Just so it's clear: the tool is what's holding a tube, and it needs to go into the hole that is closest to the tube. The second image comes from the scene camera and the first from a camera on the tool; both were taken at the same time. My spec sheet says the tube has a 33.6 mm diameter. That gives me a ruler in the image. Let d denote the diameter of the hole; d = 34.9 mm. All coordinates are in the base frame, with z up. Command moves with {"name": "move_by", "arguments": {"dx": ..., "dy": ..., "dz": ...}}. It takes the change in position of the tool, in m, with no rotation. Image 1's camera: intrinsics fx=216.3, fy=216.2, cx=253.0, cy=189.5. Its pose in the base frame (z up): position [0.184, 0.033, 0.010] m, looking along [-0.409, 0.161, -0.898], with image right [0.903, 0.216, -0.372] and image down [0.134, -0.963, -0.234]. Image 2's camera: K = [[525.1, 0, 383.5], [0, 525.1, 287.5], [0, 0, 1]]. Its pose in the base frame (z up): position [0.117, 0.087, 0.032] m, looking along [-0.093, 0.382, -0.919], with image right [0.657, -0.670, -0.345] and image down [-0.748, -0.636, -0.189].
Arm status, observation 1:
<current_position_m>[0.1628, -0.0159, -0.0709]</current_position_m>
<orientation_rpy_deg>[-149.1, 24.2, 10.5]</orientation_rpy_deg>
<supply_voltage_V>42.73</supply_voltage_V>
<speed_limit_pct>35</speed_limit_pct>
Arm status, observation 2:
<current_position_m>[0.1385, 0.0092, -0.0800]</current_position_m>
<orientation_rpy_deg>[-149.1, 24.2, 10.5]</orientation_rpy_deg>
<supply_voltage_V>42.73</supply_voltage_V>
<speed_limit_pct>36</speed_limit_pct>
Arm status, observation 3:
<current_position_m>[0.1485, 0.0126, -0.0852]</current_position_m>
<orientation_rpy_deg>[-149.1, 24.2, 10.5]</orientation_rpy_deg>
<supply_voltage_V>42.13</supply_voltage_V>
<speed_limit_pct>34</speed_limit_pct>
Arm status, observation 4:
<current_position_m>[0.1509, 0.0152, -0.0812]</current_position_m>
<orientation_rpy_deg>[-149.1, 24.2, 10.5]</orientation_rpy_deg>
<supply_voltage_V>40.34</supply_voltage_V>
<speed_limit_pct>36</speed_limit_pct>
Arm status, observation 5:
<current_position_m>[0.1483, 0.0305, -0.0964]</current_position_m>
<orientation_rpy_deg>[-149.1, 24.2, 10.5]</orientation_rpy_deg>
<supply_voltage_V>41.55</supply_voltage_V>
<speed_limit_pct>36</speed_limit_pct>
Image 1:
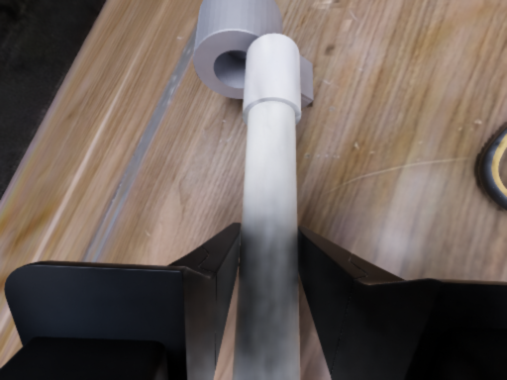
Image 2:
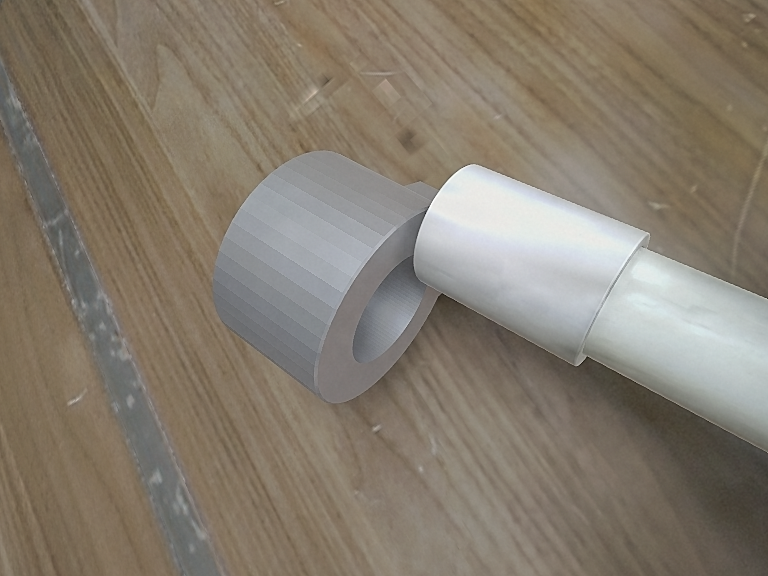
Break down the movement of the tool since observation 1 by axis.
[-0.0145, 0.0464, -0.0255]

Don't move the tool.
{"name": "move_by", "arguments": {"dx": 0.0000, "dy": 0.0000, "dz": 0.0000}}

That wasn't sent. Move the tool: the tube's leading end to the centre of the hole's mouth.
{"name": "move_by", "arguments": {"dx": -0.0274, "dy": -0.0014, "dz": -0.0054}}
